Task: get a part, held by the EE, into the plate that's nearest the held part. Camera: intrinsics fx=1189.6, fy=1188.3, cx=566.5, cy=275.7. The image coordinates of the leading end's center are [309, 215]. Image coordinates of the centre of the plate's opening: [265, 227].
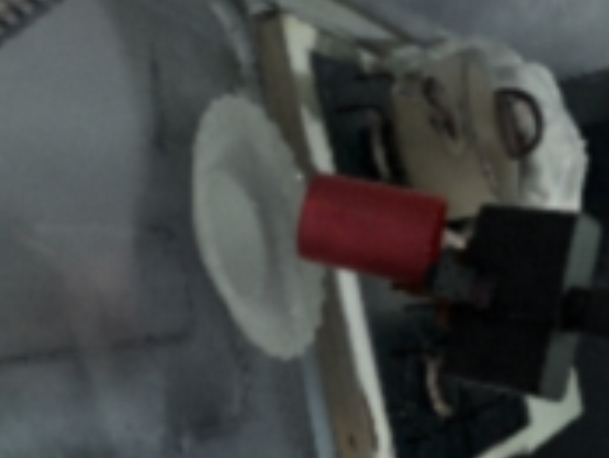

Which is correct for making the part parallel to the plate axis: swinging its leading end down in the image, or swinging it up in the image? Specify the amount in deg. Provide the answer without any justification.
down, 24 degrees
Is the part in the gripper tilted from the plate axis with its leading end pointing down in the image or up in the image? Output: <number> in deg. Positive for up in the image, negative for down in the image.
24
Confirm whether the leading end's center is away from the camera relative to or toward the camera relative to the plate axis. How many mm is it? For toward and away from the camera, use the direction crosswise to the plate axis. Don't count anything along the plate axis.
Unclear from this view: probably between 8 mm toward and 20 mm away. A closer look or another angle would help.
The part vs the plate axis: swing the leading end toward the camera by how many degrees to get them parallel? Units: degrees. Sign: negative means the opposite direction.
-8
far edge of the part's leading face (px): [320, 210]
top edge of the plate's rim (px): [234, 103]
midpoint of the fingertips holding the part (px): [397, 280]
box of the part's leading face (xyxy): [295, 171, 322, 259]
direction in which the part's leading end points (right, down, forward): [-0.98, -0.20, 0.01]
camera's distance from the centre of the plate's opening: 99.7 cm
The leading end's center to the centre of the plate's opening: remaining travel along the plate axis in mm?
Hard to tell at this size: about 0 to 54 mm. A closer look would settle it.
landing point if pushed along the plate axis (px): [271, 224]
